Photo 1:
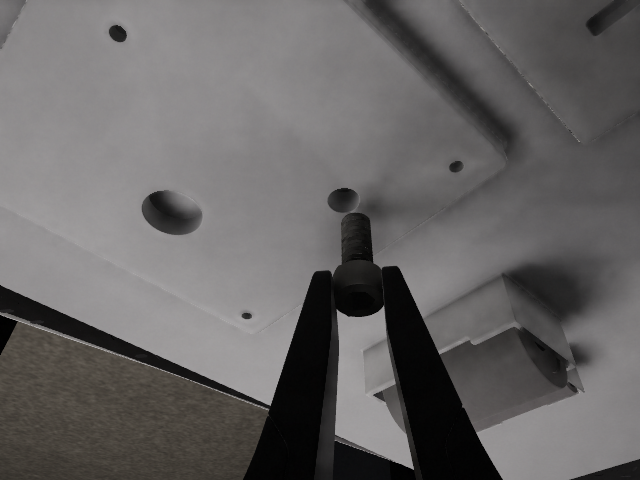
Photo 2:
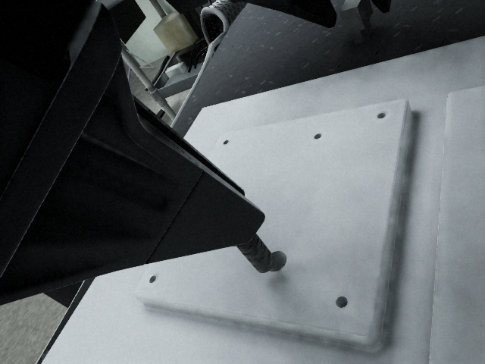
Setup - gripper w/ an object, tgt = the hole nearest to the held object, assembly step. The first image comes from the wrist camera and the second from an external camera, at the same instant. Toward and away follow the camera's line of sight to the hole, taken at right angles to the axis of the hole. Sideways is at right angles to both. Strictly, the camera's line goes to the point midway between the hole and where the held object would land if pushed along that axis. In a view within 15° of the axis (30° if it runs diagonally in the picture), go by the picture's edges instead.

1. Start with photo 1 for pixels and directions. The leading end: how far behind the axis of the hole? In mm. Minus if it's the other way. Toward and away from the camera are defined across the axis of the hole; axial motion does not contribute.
+3.2
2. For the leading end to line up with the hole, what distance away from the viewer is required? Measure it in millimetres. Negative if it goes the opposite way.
-3.2
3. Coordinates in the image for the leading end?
[355, 222]
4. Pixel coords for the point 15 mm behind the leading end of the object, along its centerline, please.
[357, 261]
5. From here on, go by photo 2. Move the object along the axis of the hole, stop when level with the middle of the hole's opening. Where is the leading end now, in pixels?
[272, 271]
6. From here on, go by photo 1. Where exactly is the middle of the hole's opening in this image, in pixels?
[343, 200]
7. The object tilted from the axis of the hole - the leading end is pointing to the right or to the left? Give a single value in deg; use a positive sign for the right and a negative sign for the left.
0
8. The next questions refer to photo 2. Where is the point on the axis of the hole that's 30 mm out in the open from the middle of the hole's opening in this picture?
[237, 213]
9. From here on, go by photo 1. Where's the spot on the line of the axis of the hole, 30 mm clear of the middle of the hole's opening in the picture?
[345, 282]
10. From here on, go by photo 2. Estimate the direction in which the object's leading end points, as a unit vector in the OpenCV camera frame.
[0.48, 0.66, 0.58]
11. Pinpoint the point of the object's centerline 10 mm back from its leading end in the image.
[253, 248]
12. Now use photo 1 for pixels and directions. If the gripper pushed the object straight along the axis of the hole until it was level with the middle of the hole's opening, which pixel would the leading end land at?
[354, 209]
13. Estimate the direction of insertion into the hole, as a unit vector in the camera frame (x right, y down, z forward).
[0.02, -0.71, 0.71]
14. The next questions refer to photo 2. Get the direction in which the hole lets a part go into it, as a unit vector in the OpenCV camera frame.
[0.49, 0.65, 0.58]
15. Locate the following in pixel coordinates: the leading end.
[265, 263]
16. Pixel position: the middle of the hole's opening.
[275, 261]
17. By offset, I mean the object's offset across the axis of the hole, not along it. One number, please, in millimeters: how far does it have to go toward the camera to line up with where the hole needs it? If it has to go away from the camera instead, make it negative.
-2.8 mm
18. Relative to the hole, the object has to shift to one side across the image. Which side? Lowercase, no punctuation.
right
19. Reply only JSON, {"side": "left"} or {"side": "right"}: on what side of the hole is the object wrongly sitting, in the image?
{"side": "left"}
